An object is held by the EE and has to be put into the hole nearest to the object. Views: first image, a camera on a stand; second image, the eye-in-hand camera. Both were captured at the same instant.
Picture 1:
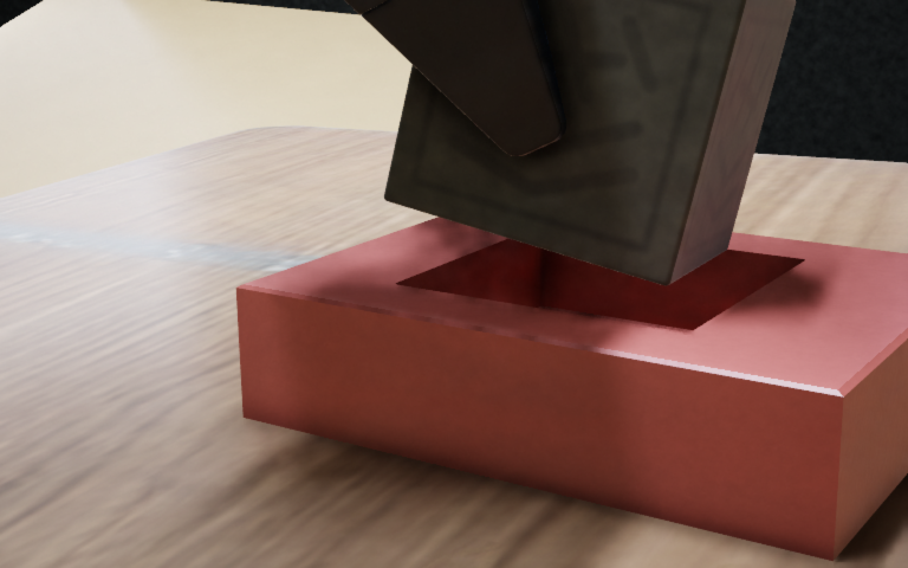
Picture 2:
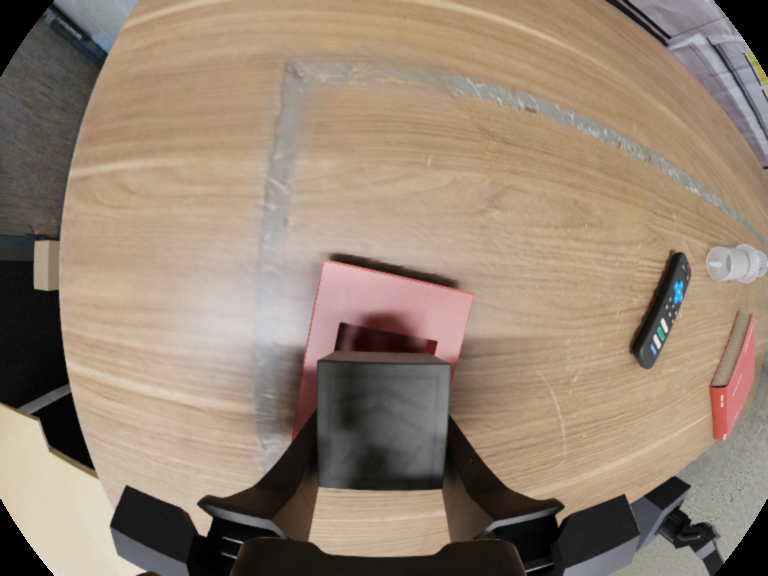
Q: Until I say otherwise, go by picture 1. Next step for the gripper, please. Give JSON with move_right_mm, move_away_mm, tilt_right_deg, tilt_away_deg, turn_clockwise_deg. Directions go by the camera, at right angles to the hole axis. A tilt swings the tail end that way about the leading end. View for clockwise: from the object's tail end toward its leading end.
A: {"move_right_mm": 8.1, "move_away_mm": -1.6, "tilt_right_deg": -13, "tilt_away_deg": -3, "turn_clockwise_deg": 10}
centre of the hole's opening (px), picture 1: (605, 271)
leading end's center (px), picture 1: (563, 227)
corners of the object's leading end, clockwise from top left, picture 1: (381, 200), (481, 179), (727, 251), (668, 288)
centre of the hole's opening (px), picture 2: (378, 382)
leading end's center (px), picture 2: (381, 401)
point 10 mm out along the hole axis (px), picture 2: (380, 389)
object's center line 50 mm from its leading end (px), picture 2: (382, 430)
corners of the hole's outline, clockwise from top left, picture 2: (339, 321), (438, 340), (412, 432), (320, 418)
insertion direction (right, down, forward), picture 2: [-0.12, -0.07, 0.99]
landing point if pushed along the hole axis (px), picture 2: (379, 395)
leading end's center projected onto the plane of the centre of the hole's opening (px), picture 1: (563, 268)
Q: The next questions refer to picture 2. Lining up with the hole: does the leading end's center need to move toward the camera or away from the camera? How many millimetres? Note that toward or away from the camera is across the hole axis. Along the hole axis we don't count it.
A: toward, 8.2 mm
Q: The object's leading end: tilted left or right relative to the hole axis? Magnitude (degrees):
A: right, 3 degrees
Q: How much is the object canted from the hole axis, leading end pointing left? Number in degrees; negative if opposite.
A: -3
